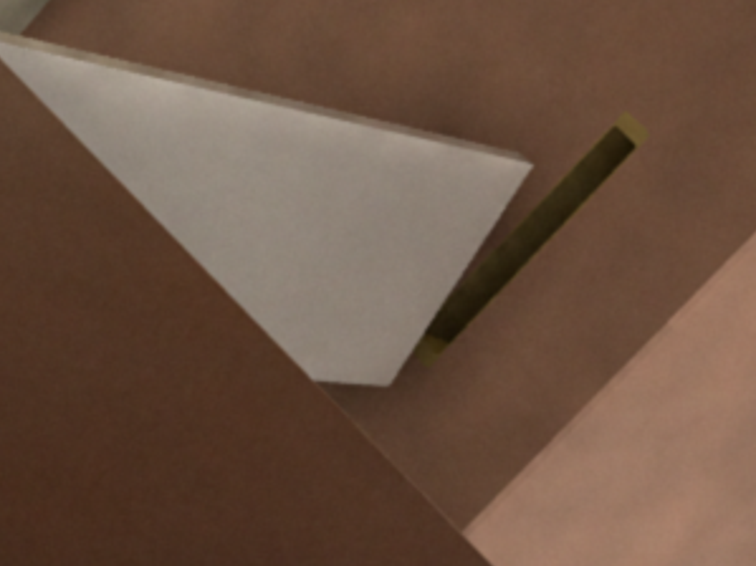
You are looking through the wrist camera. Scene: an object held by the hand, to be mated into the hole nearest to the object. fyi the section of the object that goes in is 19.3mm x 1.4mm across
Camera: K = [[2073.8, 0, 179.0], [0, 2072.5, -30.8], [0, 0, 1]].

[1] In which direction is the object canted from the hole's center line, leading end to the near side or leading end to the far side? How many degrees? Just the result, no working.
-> far side, 3 deg

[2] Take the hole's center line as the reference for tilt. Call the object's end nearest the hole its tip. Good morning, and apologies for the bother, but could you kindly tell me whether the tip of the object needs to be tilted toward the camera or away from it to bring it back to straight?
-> Toward

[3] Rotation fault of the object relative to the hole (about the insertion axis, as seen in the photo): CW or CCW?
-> CCW

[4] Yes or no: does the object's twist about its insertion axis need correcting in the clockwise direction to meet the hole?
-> Yes

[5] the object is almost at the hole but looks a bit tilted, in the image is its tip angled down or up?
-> its tip is angled up.

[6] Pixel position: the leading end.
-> (456, 272)

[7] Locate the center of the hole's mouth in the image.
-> (525, 241)

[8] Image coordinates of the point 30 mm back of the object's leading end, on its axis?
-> (161, 216)

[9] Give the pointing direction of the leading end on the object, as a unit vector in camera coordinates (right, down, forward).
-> [0.65, 0.21, 0.73]

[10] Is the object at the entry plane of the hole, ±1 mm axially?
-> no

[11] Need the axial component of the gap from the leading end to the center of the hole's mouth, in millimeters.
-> 7.0 mm

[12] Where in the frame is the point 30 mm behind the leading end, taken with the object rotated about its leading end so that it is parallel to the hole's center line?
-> (172, 136)

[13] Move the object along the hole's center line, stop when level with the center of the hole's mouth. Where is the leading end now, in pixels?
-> (510, 298)

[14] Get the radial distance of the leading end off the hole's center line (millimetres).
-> 4.1 mm
